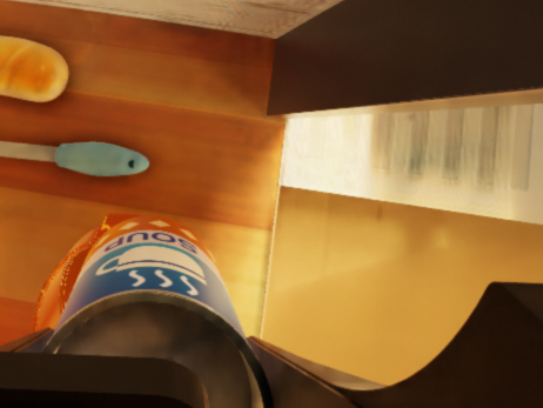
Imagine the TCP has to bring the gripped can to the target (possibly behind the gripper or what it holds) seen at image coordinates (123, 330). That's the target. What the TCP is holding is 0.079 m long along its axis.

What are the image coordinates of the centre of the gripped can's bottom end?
(150, 288)
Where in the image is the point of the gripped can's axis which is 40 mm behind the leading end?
(149, 339)
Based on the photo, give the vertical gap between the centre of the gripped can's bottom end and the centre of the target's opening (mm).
2.5 mm
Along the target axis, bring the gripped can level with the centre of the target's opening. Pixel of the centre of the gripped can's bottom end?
(150, 286)
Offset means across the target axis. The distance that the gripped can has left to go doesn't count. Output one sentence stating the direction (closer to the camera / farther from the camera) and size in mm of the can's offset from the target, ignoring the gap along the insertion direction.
The can is 21.2 mm closer to the camera.
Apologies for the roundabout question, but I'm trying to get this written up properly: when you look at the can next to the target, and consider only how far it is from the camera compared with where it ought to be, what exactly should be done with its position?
Move it farther from the camera
